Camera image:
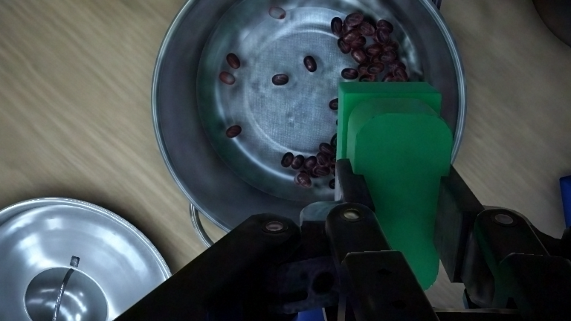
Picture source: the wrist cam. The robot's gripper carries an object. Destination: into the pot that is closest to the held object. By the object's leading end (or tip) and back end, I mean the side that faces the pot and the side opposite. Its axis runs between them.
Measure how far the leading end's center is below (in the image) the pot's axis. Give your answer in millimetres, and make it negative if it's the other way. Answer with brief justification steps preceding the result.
Leading end at [378, 166], pot at [305, 111]
Gap along the axis ≈ 10.6 mm
Pushed straight in, it lands at [375, 159]
Its miss has a component of 47.0 px down in the image
Scale that way ≈ 2.53 px/mm
Offset = 47.0 / 2.53 = 18.6 mm
Final answer: 18.6
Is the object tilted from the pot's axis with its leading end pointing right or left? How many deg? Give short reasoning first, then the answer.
Leading end at [378, 166]
30 mm back along its center line: [393, 198]
If it were straight, that would be at [388, 190]
The difference has a component of 5.2 px right
At about 3.2 px/mm, that's 5.2 / 3.2 = 1.6 mm
Its back end leans asin(1.6 / 30) = 3° that way, so its leading end points left
Final answer: left, 3 degrees
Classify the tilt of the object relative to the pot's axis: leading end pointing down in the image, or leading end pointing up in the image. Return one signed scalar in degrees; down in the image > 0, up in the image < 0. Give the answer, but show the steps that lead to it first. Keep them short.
Leading end at [378, 166]
30 mm back along its center line: [393, 198]
If it were straight, that would be at [388, 190]
The difference has a component of 8.2 px down in the image
At about 3.02 px/mm, that's 8.2 / 3.02 = 2.7 mm
Its back end leans asin(2.7 / 30) = 5° that way, so its leading end points up in the image
Final answer: -5
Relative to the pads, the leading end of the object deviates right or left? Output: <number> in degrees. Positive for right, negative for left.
0
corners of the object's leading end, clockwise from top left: [338, 81], [428, 81], [413, 242], [333, 241]
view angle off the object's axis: 22 degrees
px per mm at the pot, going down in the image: 2.6
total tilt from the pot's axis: 6 degrees
